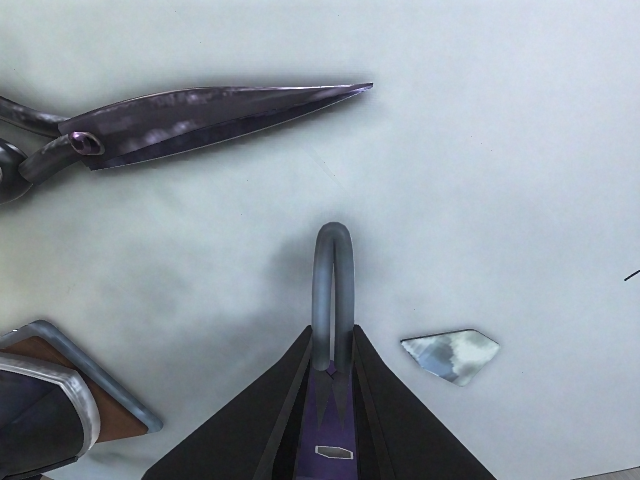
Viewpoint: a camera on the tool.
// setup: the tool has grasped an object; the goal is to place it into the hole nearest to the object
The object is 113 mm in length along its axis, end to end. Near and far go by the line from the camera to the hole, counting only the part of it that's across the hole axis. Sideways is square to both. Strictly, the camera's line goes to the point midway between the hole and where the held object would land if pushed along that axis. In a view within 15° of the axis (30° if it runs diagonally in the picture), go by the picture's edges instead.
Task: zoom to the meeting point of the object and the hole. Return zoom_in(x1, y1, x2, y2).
zoom_in(260, 330, 400, 470)
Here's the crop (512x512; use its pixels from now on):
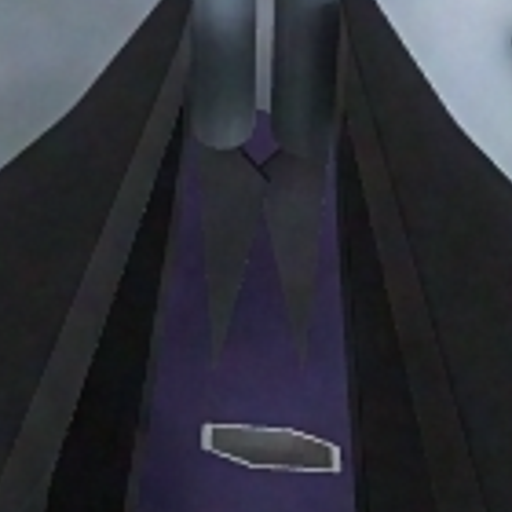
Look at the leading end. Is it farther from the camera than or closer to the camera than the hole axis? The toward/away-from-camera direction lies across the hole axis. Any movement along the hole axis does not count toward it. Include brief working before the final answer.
Leading end at [259, 373], hole at [271, 447]
Gap along the axis ≈ 4.7 mm
Pushed straight in, it lands at [250, 389]
Its miss has a component of 26.9 px farther from the camera
Scale that way ≈ 7.57 px/mm
Offset = 26.9 / 7.57 = 3.6 mm
So: Farther
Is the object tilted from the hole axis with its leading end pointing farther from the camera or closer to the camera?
Closer
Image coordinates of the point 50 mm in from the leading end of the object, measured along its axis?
[263, 73]
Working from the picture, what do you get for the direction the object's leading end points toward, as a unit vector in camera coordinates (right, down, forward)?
[0.00, 0.98, 0.21]
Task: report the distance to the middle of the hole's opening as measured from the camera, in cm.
15.8 cm
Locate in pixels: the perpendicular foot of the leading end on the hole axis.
[280, 431]
